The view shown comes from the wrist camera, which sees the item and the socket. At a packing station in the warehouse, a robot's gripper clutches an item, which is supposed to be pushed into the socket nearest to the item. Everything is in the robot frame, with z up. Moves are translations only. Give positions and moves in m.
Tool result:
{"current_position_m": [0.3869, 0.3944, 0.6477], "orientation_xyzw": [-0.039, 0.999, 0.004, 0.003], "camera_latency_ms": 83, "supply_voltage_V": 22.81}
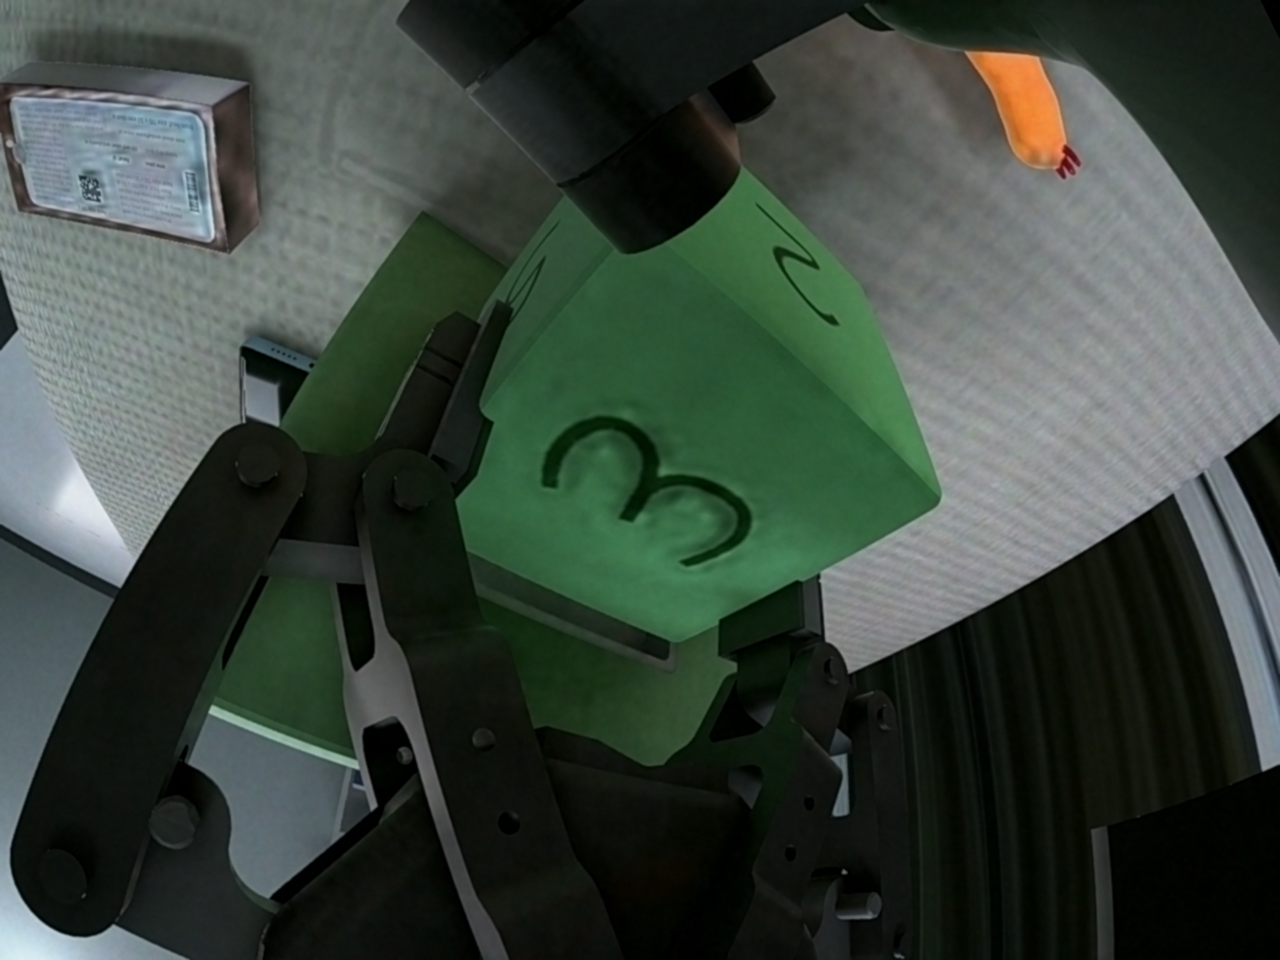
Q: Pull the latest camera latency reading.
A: 83 ms
